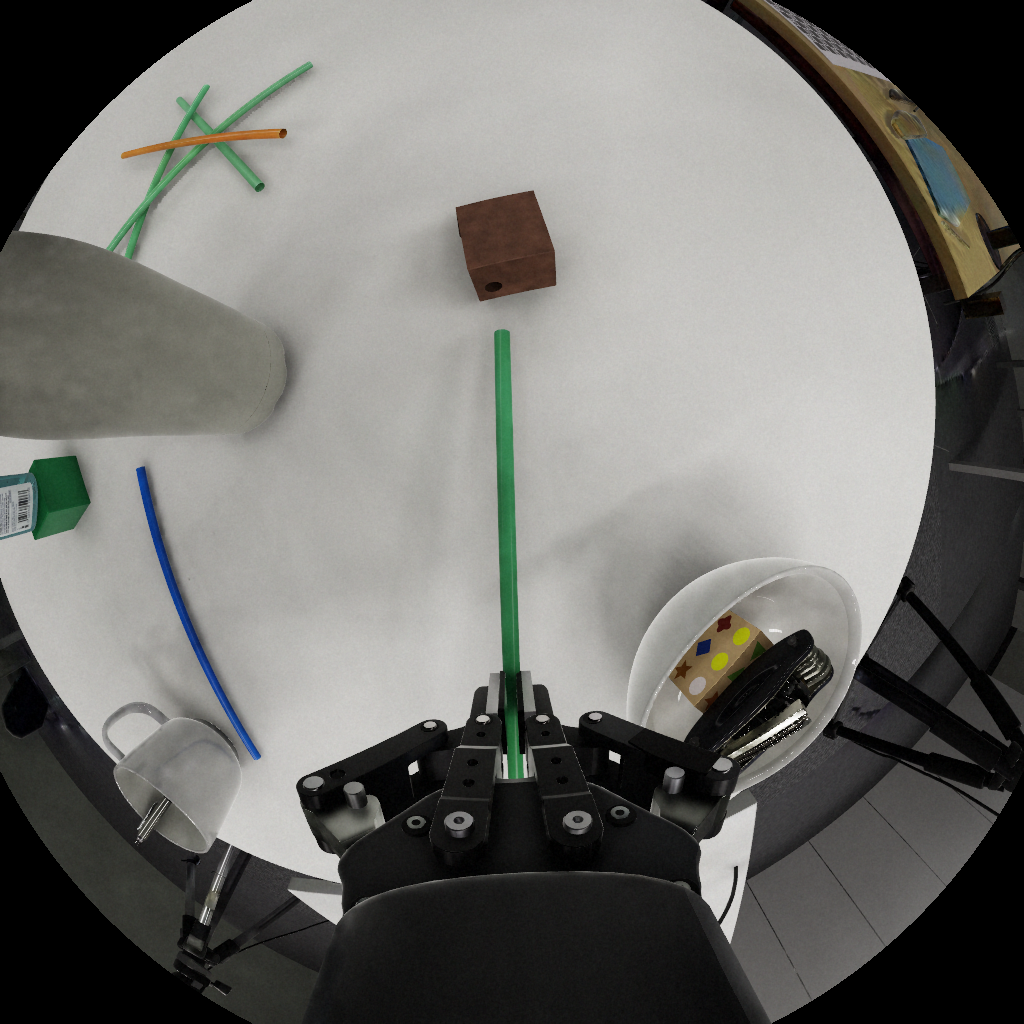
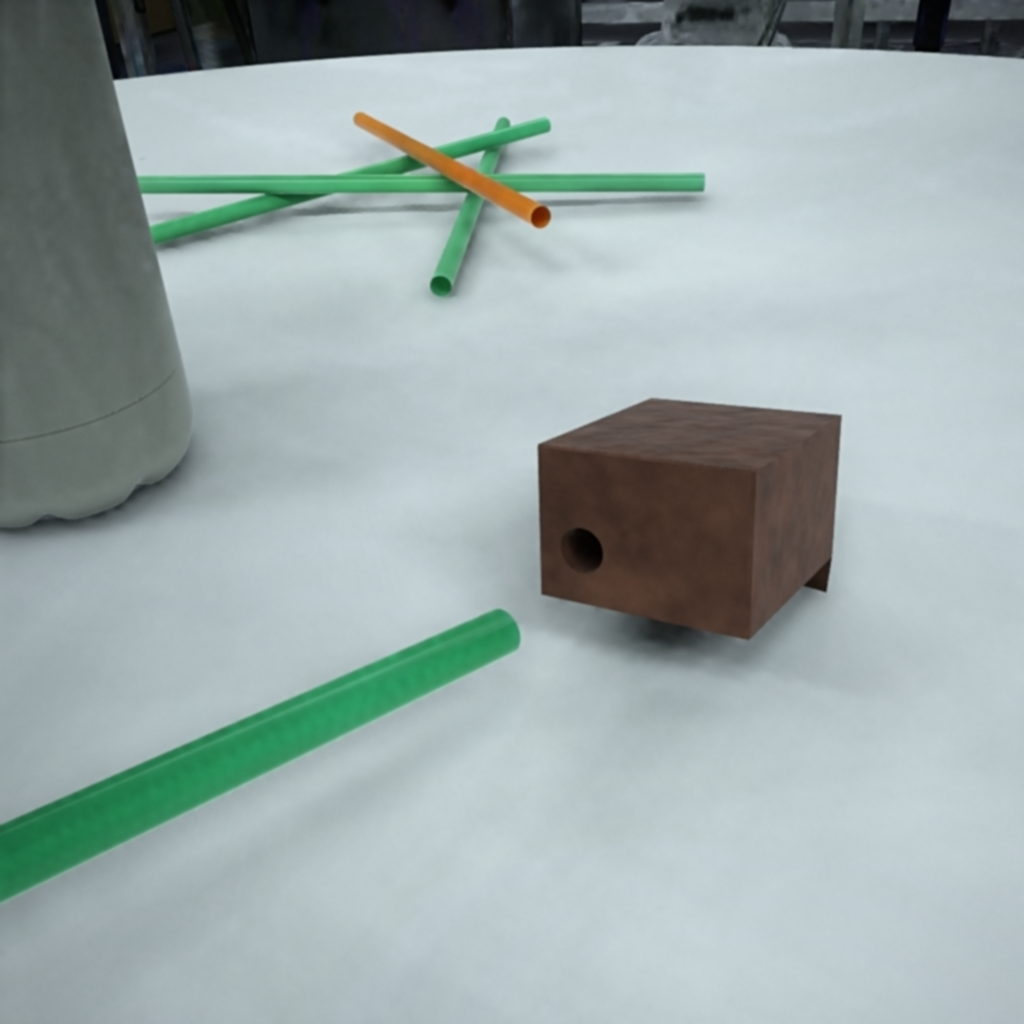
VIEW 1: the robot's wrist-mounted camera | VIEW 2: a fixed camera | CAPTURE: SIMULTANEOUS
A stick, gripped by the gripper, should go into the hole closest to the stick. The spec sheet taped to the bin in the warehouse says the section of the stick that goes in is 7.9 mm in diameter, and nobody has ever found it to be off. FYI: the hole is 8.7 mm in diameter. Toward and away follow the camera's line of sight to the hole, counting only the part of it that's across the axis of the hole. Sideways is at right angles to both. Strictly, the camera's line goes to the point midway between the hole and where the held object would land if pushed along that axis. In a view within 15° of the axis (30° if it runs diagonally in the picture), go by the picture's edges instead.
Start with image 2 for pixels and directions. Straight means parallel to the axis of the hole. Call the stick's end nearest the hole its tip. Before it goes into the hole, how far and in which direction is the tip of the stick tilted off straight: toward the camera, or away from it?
7° toward the camera
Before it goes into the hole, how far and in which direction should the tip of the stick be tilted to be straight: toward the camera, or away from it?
7° away from the camera
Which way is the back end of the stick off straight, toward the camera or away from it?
Away from the camera, by 7°.
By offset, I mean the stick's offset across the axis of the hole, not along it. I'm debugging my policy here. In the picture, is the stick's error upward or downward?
Downward
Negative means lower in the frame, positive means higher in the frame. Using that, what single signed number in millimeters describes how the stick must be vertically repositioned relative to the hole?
+4.5 mm
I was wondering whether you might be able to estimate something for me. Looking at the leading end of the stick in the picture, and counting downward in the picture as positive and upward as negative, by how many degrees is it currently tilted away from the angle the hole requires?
+6°
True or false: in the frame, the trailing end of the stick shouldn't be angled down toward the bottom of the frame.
False
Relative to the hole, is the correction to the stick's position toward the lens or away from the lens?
Toward the lens
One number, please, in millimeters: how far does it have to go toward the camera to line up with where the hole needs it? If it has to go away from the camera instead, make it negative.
+4.7 mm
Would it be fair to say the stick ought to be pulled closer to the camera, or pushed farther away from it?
pulled
